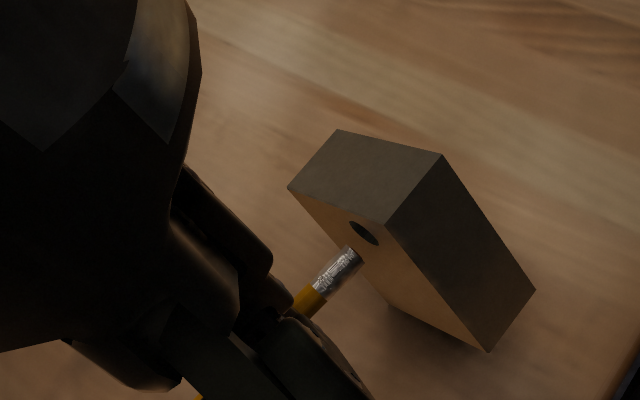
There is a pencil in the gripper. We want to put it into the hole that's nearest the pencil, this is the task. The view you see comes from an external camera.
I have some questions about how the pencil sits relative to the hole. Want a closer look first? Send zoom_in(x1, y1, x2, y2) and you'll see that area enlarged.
zoom_in(270, 210, 420, 360)
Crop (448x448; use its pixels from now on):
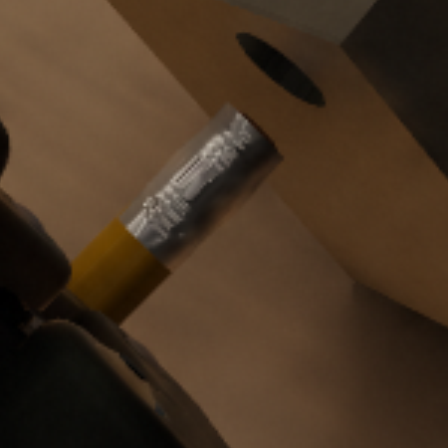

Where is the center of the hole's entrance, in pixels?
[280, 69]

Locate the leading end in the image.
[259, 126]

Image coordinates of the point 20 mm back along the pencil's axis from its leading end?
[111, 276]

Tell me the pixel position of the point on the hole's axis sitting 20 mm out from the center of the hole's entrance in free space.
[146, 231]

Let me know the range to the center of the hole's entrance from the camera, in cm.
22.7 cm

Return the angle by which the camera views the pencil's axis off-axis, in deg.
89°

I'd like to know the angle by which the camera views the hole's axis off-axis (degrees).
76°

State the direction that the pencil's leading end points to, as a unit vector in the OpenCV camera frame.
[0.70, -0.71, 0.03]

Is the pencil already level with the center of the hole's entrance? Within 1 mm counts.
no

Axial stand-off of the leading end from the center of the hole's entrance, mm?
5 mm

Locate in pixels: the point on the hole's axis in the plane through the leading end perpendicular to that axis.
[249, 107]

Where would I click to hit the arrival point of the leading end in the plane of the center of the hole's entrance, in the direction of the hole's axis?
[290, 89]

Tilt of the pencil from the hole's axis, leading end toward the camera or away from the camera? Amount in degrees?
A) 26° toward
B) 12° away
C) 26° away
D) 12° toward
D

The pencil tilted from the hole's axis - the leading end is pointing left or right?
right

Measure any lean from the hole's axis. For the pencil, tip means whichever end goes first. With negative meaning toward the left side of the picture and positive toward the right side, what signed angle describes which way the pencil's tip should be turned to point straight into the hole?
-5°
